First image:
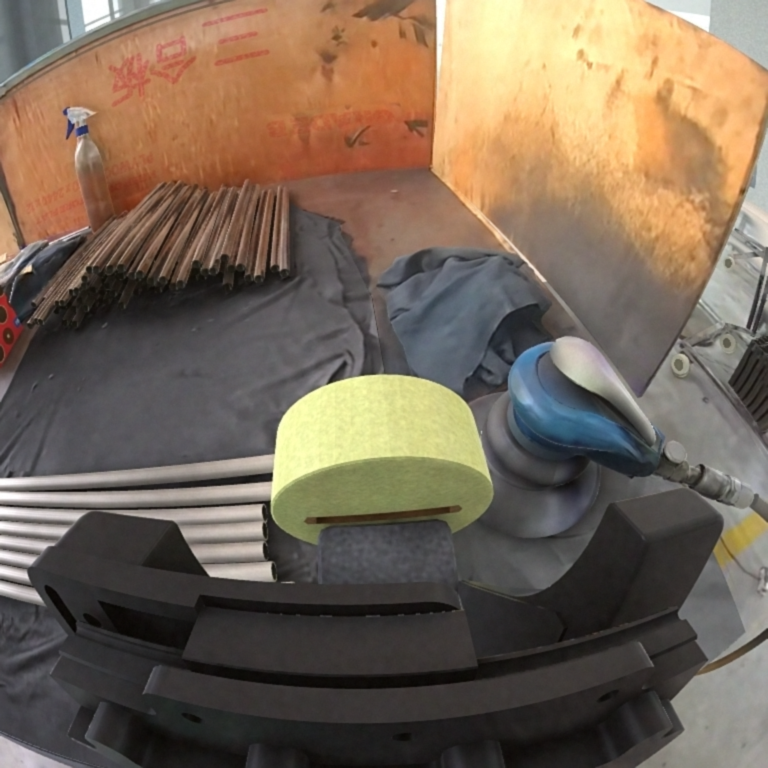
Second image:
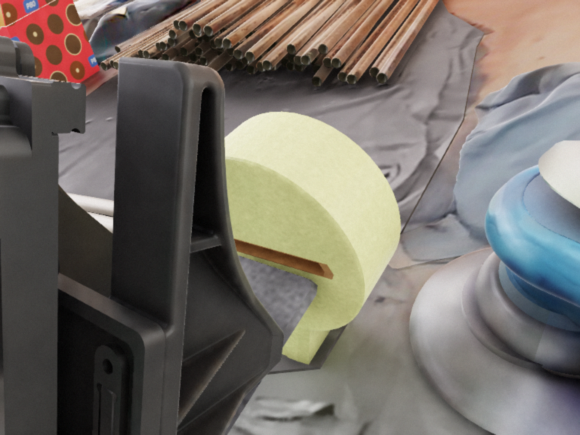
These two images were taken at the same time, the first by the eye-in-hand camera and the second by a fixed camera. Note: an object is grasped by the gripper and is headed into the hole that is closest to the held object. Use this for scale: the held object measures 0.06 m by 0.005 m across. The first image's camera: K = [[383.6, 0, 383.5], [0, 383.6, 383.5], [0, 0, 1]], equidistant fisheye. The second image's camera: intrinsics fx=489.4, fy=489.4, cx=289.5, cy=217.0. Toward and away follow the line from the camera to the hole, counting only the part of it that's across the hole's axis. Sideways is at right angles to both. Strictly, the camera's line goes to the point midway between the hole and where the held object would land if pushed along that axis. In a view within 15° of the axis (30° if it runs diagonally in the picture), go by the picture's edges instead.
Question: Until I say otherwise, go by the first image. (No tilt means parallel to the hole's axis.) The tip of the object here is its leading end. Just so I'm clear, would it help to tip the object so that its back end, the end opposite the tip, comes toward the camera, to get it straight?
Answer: Yes

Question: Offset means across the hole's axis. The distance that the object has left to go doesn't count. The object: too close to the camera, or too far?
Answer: Too far

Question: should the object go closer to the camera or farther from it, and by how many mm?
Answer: closer to the camera, 6.2 mm
